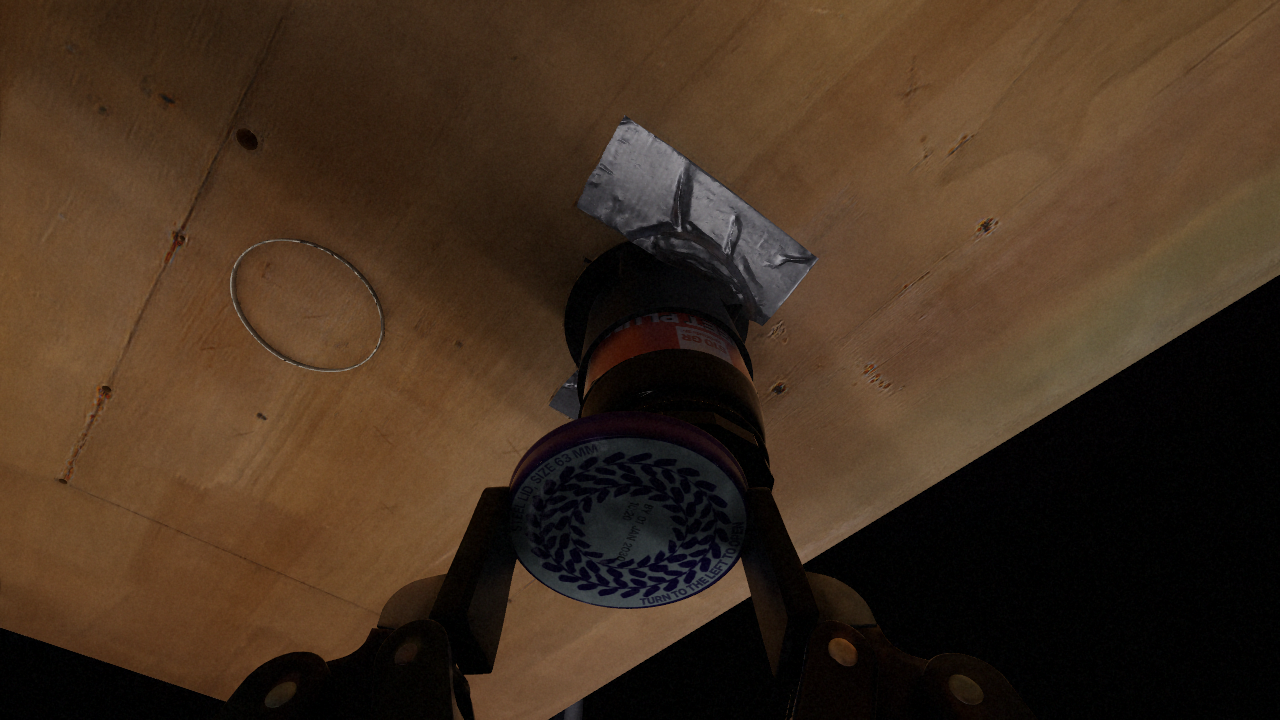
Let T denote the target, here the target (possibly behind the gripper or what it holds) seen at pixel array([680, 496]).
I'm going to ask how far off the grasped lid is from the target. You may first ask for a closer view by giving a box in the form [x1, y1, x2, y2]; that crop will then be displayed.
[330, 190, 810, 670]
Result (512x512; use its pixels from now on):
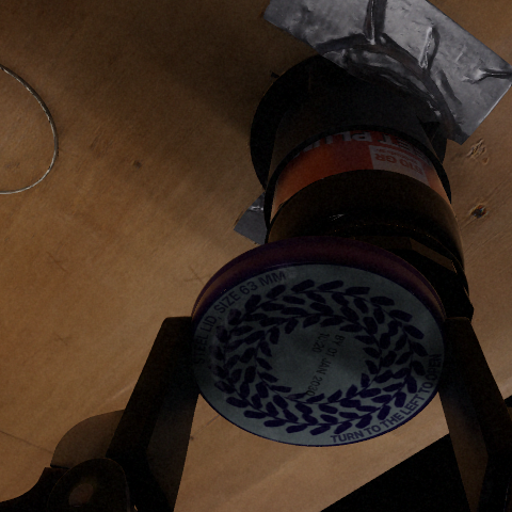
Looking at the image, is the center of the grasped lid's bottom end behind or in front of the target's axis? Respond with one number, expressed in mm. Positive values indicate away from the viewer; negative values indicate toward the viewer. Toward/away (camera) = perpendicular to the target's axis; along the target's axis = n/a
-11
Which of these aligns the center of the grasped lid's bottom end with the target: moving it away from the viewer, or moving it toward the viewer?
away
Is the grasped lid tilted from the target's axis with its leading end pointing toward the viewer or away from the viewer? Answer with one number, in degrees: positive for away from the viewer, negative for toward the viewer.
0.8
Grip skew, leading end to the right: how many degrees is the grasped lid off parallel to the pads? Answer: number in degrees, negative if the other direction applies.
-0.1
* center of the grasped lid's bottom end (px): (318, 340)
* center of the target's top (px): (374, 327)
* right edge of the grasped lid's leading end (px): (447, 333)
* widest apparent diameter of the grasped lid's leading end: 257 px
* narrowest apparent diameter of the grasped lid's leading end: 188 px
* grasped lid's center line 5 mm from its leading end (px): (318, 355)
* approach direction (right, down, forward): [-0.02, -0.48, 0.88]
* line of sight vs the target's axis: 45.7 deg
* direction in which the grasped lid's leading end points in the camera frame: [-0.01, -0.46, 0.89]
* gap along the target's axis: 14 mm
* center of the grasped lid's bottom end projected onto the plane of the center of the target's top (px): (318, 303)
